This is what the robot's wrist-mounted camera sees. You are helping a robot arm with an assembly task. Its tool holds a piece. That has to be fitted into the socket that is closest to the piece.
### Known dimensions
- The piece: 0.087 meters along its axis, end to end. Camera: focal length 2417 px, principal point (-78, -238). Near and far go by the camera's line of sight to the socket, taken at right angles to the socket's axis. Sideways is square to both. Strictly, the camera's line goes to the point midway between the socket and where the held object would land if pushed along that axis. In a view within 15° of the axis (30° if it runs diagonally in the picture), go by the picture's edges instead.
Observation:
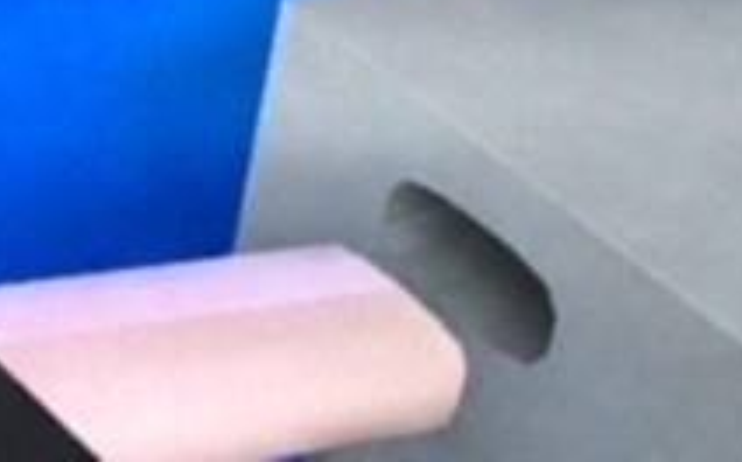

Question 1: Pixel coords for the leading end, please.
(406, 331)

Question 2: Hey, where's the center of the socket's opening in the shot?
(466, 270)

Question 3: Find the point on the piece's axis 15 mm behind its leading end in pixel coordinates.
(175, 366)

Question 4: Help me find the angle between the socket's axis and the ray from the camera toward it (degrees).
49

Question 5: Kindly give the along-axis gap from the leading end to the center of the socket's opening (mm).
7.8

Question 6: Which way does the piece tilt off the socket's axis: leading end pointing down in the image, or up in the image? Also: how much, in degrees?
10 degrees down

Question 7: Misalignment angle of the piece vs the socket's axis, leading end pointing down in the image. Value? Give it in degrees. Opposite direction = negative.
10

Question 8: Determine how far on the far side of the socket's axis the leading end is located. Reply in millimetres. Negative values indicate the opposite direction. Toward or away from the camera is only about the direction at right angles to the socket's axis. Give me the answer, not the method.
-2.9

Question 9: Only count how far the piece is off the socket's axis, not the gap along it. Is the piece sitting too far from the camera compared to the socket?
No

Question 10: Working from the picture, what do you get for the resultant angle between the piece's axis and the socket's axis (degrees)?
10
